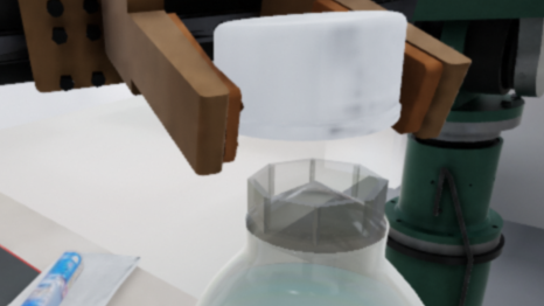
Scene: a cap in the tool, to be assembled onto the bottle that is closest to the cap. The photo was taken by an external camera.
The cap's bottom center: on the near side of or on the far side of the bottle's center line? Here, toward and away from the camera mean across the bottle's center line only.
near side
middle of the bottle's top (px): (315, 179)
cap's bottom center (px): (301, 116)
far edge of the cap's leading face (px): (303, 98)
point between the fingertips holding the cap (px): (332, 116)
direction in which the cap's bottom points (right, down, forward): [0.07, 0.92, 0.39]
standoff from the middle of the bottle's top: 12.8 mm
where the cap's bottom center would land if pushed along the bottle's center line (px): (298, 185)
